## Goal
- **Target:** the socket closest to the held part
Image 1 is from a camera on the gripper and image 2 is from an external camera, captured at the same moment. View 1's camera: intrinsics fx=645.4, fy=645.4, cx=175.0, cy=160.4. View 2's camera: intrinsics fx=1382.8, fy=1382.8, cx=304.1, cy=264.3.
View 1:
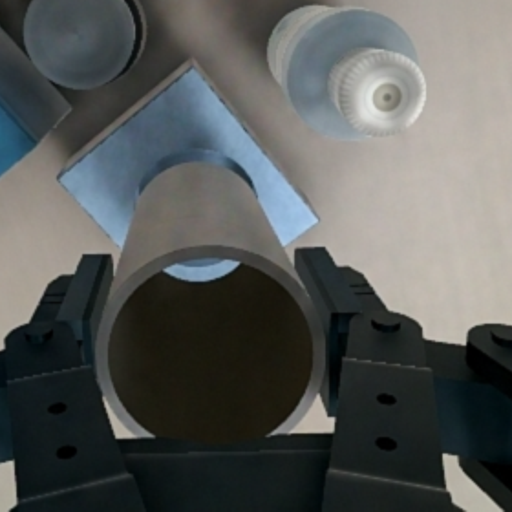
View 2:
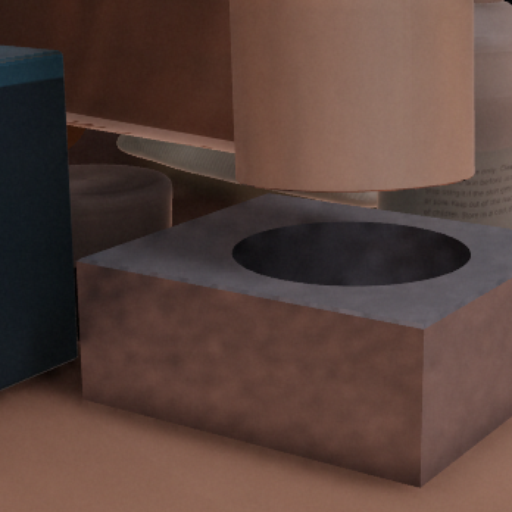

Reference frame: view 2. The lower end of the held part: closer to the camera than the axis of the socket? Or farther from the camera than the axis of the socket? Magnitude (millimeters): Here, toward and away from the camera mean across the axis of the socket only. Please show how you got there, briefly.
View 2: leading end at (354, 176), socket at (351, 251)
View 1: leading end at (197, 225), socket at (196, 209)
Let g be the gap along the axis, d the offset away from view 2's camera, and s the offset to the right in view 2
s ≈ 0.6 mm
In view 2 it looks 14.1 mm out along the axis: 0.96 g + 0.27 d = 14.1
In view 1 it looks 5.7 mm out along the axis: 0.33 g - 0.87 d + 0.37 s = 5.7
Solving: g = 14.9 mm, d = -0.7 mm
Final answer: 0.7 mm closer
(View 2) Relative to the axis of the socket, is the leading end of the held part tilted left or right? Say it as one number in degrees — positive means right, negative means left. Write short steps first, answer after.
Leading end at (354, 176)
20 mm back along its center line: (352, 69)
If it were straight, that would be at (355, 70)
The difference has a component of 3.0 px left
At about 5.4 px/mm, that's 3.0 / 5.4 = 0.6 mm
Its rear end leans asin(0.6 / 20) = 2° that way, so its leading end points right
Final answer: 2
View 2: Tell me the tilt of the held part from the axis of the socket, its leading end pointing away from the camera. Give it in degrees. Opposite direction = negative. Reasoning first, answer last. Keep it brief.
Leading end at (354, 176)
20 mm back along its center line: (352, 69)
If it were straight, that would be at (355, 70)
The difference has a component of 1.5 px farther from the camera
At about 0.78 px/mm, that's 1.5 / 0.78 = 1.9 mm
Its rear end leans asin(1.9 / 20) = 5° that way, so its leading end points closer to the camera
Final answer: -5
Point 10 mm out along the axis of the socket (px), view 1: (196, 218)
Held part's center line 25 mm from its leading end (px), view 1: (199, 247)
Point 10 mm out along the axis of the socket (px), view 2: (351, 200)
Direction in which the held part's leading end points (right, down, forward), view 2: [0.03, 0.98, 0.19]
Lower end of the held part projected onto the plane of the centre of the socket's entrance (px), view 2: (354, 252)
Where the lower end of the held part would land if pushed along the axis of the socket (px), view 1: (196, 211)
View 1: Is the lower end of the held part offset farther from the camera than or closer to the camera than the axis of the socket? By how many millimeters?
0.8 mm farther
